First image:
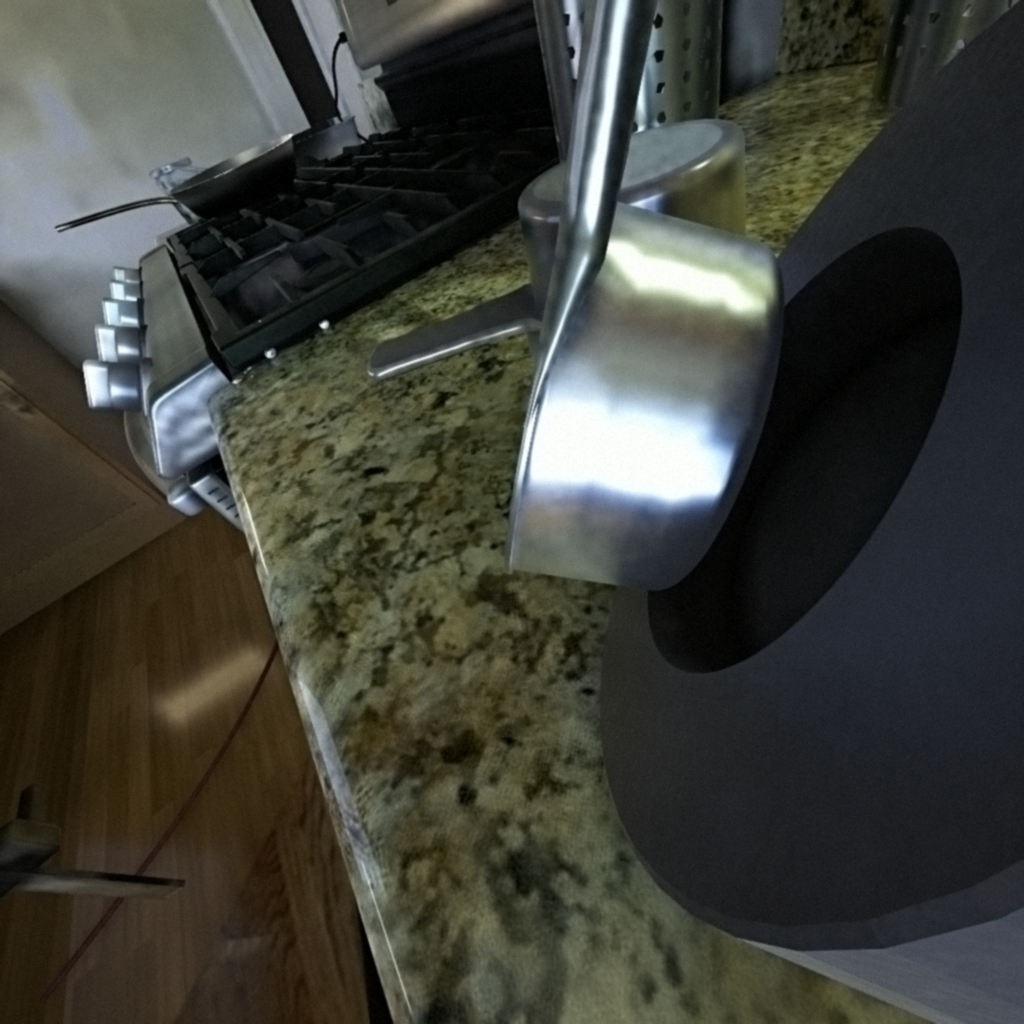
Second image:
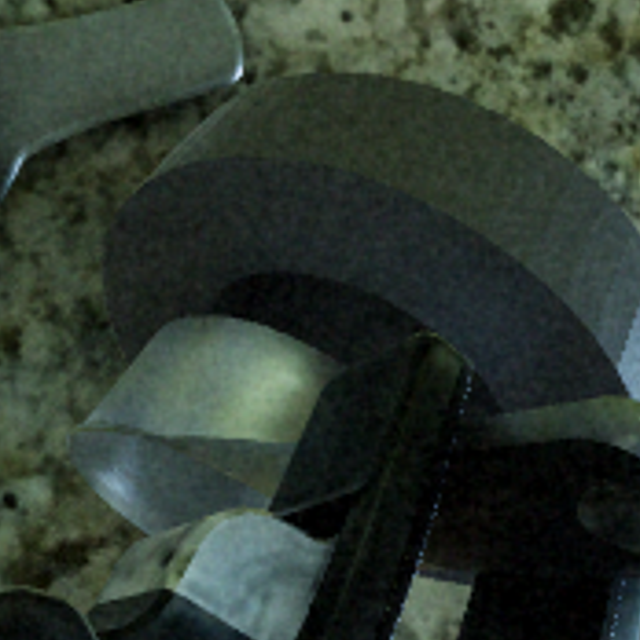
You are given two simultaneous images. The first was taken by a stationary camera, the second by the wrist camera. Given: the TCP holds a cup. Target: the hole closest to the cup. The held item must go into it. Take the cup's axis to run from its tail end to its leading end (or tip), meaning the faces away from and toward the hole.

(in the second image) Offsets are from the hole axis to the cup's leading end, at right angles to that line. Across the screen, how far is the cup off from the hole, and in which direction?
8.4 mm to the left
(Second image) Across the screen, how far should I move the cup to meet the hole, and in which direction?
8.4 mm to the right
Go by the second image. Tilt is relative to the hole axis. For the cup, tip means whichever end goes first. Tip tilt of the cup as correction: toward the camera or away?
As correction, the tip should be tilted 9° away from the camera.
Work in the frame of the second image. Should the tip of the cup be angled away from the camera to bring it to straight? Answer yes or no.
yes
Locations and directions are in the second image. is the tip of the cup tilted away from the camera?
no
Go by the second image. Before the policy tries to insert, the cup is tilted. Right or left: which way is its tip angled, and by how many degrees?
Left, 4 degrees
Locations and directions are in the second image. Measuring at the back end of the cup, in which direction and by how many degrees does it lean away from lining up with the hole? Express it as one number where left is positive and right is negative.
-4°
